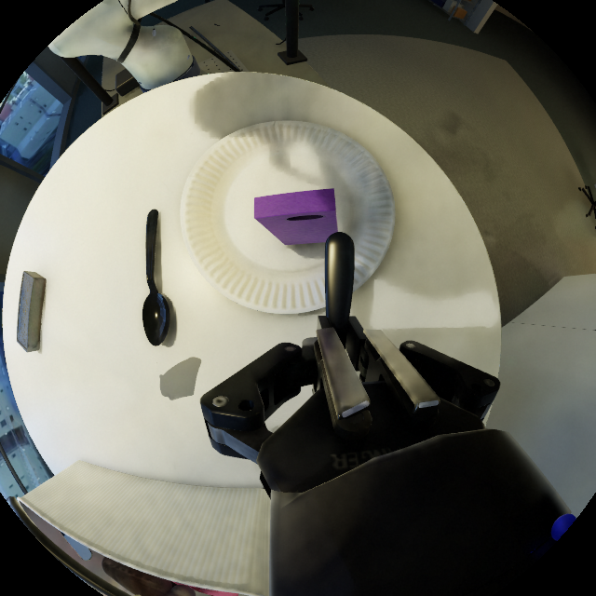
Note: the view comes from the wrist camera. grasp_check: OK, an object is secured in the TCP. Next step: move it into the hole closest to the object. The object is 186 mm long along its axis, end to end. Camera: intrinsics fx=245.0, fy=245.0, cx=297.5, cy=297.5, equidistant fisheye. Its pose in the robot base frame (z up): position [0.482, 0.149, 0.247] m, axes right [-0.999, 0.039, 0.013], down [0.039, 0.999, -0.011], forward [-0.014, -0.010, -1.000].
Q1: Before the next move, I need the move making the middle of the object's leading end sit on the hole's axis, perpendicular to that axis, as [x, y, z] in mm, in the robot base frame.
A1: [23.2, 0.0, -0.4]
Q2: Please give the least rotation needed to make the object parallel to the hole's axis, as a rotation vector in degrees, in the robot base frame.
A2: [1, 0, 4]
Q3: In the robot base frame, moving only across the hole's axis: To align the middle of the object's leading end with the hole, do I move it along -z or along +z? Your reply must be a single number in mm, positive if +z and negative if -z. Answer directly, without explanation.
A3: -0.4
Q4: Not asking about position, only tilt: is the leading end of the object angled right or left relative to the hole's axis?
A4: Right
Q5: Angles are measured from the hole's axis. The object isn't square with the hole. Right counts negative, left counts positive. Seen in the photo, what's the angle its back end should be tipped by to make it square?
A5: -4°
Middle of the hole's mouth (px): (304, 217)
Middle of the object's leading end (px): (339, 232)
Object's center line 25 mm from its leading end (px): (339, 268)
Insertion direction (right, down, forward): [-0.04, -1.00, 0.01]
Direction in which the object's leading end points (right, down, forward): [0.03, -1.00, -0.01]
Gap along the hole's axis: 10.9 mm
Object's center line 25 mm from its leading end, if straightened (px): (341, 268)
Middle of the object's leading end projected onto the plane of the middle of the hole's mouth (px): (338, 217)
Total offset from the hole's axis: 23.2 mm
